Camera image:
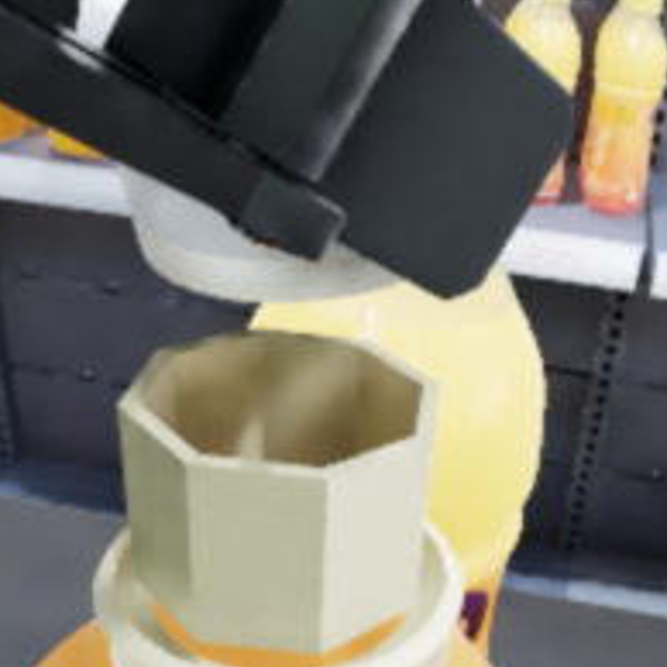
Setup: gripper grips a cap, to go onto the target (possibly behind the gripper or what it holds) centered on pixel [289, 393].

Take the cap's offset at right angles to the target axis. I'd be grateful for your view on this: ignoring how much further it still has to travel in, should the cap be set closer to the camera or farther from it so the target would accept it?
closer
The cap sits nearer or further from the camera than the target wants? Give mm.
Further, 17.9 mm.
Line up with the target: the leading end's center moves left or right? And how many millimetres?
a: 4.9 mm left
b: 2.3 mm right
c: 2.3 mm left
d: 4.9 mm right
c
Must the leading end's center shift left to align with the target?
Yes
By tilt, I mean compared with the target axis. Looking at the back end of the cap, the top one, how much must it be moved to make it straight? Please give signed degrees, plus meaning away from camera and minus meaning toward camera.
+7.1°
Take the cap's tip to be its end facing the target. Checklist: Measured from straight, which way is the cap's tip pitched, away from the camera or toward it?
The tip is pitched 7.1° away from the camera.
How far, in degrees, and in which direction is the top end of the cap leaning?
10.8° to the left
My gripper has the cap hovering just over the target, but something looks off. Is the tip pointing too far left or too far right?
Too far right.
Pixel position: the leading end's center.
(319, 216)
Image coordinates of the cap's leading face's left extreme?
(143, 233)
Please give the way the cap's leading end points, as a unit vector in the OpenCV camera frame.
[0.03, 0.75, 0.66]
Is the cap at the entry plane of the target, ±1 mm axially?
No
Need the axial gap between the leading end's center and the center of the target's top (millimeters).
9.4 mm
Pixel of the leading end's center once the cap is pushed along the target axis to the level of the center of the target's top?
(316, 309)
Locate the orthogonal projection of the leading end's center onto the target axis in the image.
(290, 287)
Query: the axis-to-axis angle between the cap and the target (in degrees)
12.9°
